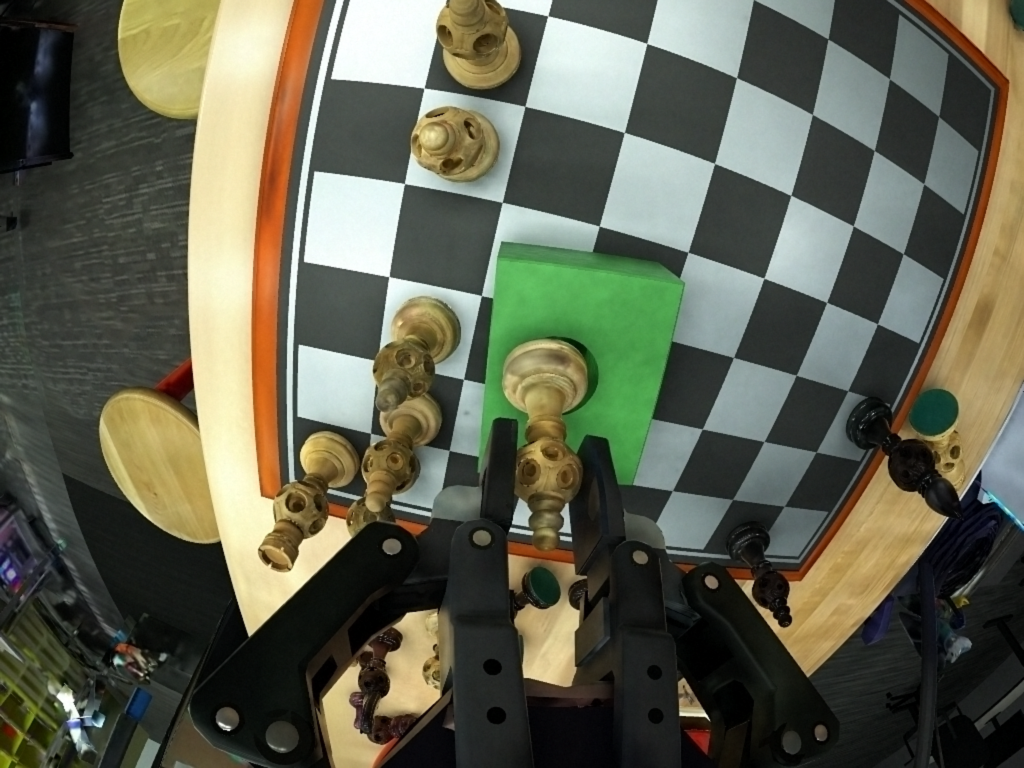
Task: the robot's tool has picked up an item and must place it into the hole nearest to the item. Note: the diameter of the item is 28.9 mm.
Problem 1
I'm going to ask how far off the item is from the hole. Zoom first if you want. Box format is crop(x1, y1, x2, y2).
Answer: crop(370, 220, 750, 600)
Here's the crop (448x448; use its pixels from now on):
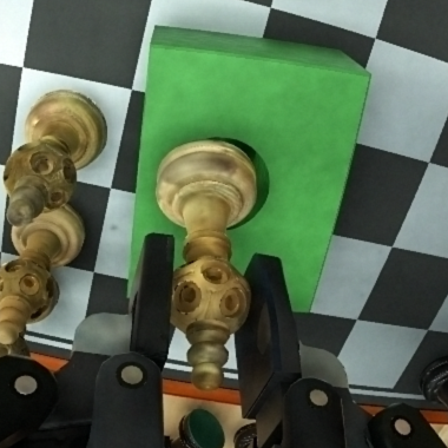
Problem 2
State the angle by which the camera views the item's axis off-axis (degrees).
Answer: 44 deg
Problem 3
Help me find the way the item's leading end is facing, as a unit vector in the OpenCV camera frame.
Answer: [0.03, -0.71, 0.70]
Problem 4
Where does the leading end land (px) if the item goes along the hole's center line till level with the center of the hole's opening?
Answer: [205, 168]
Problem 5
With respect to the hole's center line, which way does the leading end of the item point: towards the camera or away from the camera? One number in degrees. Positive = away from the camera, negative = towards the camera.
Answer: -19
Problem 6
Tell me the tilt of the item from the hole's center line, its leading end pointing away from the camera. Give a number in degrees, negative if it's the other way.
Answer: -19
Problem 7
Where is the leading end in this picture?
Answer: [206, 174]
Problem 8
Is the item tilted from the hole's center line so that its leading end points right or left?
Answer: Right
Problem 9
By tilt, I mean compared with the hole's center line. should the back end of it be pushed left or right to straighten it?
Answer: right
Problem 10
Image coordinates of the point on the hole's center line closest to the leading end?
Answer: [219, 192]
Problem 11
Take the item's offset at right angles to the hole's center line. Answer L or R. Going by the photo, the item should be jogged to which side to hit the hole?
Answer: R
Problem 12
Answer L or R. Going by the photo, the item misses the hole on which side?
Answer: L
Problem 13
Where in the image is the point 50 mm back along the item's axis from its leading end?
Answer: [209, 322]
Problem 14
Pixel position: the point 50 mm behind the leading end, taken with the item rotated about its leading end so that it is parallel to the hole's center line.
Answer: [216, 270]
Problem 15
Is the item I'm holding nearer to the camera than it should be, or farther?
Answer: It's nearer than it should be.
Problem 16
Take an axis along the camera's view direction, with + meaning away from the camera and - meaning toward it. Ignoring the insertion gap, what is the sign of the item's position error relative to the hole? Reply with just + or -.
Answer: -
